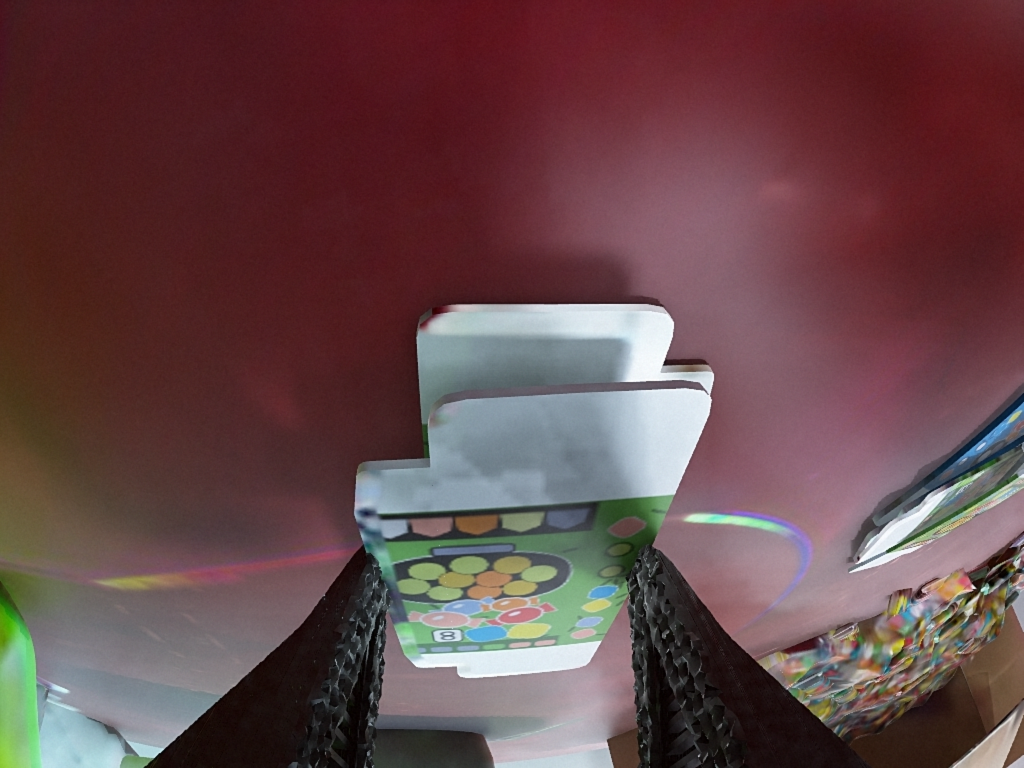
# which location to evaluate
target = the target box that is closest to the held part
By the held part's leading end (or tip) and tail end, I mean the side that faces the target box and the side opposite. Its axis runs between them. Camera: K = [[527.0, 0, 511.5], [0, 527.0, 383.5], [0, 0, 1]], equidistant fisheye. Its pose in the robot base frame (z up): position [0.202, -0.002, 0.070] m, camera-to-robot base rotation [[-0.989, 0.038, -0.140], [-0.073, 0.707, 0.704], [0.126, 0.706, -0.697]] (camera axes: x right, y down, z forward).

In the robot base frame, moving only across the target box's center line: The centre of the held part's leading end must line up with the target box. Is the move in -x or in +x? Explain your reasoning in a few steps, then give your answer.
Move right ≈ 12.3 mm, along [-0.98, -0.17, 0.00]
Move away from the camera ≈ -1.0 mm, along [-0.17, 0.98, 0.00]
x: 12.3 × -0.98 + -1.0 × -0.17 = -11.9 mm
=> -x
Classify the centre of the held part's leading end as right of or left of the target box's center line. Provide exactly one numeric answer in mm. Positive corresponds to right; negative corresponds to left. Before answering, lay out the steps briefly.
Leading end at (511, 591), target box at (549, 517)
Gap along the axis ≈ 18.4 mm
Pushed straight on, it lands at (502, 527)
Its miss has a component of 47.5 px left
Scale that way ≈ 3.86 px/mm
Offset = 47.5 / 3.86 = 12.3 mm
=> -12.3
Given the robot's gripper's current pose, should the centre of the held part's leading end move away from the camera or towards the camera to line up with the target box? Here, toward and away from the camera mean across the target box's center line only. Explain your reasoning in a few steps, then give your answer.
Leading end at (511, 591), target box at (549, 517)
Gap along the axis ≈ 18.4 mm
Pushed straight on, it lands at (502, 527)
Its miss has a component of 1.8 px away from the camera
Scale that way ≈ 1.85 px/mm
Offset = 1.8 / 1.85 = 1.0 mm
=> towards
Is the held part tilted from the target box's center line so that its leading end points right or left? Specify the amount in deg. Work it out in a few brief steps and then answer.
Leading end at (511, 591)
10 mm back along its center line: (516, 629)
If it were straight, that would be at (516, 629)
The difference has a component of 0.2 px left
At about 4.29 px/mm, that's 0.2 / 4.29 = 0.0 mm
Its tail end leans asin(0.0 / 10) = 0° that way
=> 0°
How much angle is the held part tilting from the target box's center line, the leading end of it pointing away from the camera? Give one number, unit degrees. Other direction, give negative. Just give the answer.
+3
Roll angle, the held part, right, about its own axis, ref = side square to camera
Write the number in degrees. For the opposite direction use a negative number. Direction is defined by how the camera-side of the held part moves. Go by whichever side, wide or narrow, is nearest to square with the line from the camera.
+6
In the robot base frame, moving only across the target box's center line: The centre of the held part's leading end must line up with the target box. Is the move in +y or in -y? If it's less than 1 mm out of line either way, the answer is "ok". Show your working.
Move right ≈ 12.3 mm, along [-0.98, -0.17, 0.00]
Move away from the camera ≈ -1.0 mm, along [-0.17, 0.98, 0.00]
y: 12.3 × -0.17 + -1.0 × 0.98 = -3.1 mm
=> -y
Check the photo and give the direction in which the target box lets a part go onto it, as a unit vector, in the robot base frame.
[0.00, 0.00, -1.00]
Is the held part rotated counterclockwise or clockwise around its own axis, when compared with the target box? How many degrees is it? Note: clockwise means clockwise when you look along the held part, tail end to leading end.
1° counterclockwise
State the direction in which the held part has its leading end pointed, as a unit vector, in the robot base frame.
[-0.01, 0.06, -1.00]
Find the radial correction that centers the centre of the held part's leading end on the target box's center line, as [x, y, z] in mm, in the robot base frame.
[-12.0, -3.1, 0.0]
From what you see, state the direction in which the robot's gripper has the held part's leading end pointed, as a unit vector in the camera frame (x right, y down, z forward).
[-0.12, -0.66, 0.74]
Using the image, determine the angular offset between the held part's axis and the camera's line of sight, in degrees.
65
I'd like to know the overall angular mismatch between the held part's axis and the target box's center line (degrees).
3
